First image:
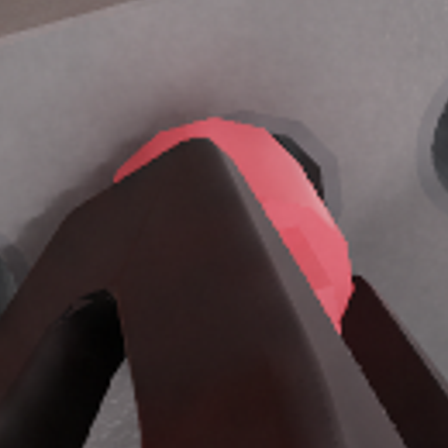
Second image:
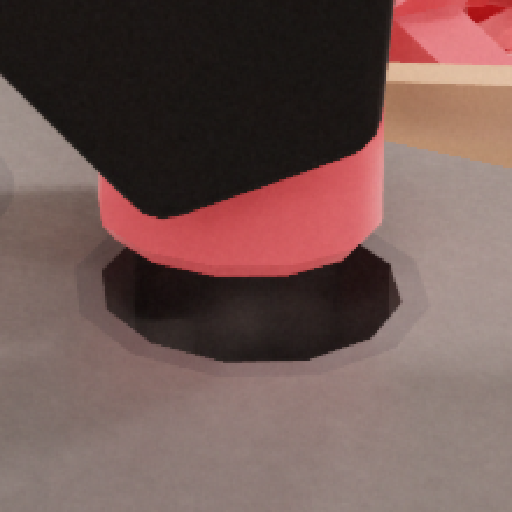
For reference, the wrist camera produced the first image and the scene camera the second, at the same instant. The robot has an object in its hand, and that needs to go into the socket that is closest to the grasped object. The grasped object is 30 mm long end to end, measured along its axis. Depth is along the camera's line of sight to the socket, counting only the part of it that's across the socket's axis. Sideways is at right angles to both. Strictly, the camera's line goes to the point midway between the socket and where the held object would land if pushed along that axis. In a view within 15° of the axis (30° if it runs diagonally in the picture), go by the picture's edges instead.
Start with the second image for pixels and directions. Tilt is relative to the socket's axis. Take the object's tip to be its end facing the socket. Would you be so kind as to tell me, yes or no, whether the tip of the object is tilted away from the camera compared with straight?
No
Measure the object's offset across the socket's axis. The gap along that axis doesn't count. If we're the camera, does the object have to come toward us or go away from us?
toward us
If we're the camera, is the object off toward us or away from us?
away from us
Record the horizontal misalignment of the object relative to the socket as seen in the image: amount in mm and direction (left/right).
0.8 mm left
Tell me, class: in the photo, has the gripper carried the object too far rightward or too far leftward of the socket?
It has carried it too far leftward.
